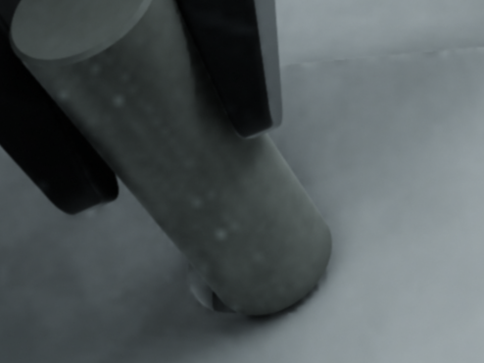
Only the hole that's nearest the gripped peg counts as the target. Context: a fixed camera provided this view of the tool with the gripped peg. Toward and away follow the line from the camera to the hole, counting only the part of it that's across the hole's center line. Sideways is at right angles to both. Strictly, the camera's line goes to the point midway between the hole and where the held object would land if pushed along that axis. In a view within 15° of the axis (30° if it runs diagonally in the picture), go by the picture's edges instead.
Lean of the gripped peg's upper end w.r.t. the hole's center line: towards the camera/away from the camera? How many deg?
1° towards

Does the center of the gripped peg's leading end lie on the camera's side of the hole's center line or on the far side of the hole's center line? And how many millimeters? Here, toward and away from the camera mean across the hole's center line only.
4.5 mm to the camera's side

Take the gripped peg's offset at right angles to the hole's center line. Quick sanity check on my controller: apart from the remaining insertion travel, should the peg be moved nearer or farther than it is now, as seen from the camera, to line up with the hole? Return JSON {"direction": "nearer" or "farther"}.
{"direction": "farther"}

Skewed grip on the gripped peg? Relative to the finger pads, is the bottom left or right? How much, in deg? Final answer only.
2° right
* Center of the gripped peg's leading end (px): [273, 259]
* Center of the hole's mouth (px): [249, 251]
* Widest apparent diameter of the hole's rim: 137 px
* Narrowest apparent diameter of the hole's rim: 98 px
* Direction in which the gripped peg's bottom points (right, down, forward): [0.28, 0.65, 0.70]

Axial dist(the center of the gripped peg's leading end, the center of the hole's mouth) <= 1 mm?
Yes
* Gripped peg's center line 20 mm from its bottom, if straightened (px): [203, 169]
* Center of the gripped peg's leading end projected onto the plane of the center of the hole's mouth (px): [276, 263]
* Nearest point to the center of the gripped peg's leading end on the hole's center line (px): [246, 248]
